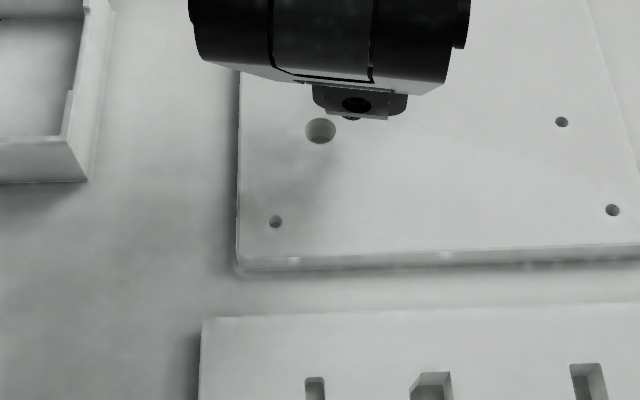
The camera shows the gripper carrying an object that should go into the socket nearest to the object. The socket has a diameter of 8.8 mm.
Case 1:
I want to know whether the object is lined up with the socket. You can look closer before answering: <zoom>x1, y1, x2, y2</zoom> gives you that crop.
<zoom>270, 30, 420, 180</zoom>
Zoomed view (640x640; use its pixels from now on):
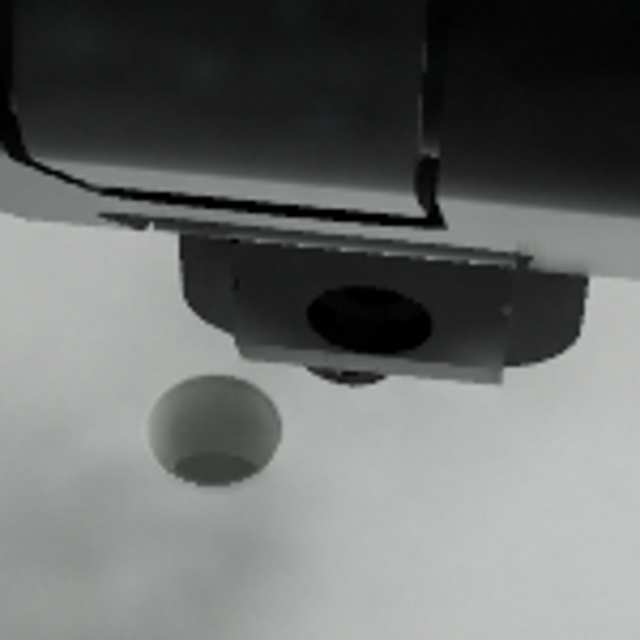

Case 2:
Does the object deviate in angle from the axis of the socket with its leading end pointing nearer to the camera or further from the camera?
Further

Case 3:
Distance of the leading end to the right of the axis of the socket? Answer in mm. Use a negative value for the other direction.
9

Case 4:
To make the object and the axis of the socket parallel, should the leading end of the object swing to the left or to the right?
Right

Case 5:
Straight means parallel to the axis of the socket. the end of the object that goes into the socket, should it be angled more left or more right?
right
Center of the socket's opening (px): [213, 428]
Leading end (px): [349, 334]
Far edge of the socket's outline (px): [216, 374]
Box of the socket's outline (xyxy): [147, 375, 280, 484]
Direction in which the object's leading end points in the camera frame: [-0.11, 0.39, 0.91]
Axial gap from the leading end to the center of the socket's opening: 12 mm
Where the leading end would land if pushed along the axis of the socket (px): [342, 446]
